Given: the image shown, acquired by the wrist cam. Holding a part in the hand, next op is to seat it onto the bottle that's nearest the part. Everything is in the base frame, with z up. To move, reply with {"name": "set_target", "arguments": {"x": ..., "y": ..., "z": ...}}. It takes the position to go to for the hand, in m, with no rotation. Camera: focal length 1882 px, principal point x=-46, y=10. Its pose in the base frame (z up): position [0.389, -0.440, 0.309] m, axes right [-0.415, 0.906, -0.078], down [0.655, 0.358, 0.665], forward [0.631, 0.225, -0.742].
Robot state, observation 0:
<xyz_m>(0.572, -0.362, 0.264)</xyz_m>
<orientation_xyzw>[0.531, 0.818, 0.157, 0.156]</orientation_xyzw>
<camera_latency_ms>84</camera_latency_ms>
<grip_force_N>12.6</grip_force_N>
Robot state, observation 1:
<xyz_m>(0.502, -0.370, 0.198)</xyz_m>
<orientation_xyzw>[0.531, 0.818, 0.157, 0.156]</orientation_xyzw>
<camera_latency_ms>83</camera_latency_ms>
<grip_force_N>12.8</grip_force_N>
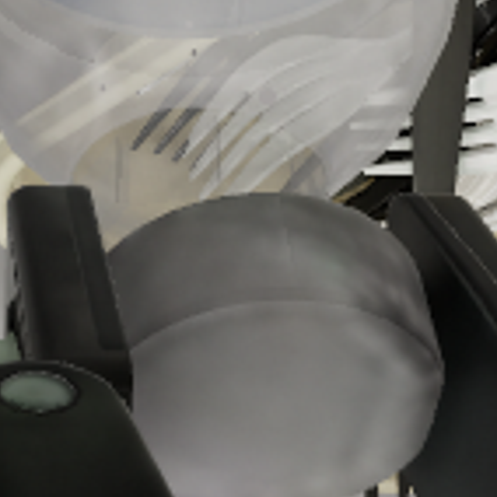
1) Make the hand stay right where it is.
{"name": "set_target", "arguments": {"x": 0.502, "y": -0.370, "z": 0.198}}
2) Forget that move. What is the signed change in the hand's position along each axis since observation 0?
(-0.070, -0.008, -0.066)
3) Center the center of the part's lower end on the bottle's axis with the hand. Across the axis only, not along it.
{"name": "set_target", "arguments": {"x": 0.510, "y": -0.370, "z": 0.198}}
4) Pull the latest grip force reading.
12.8 N
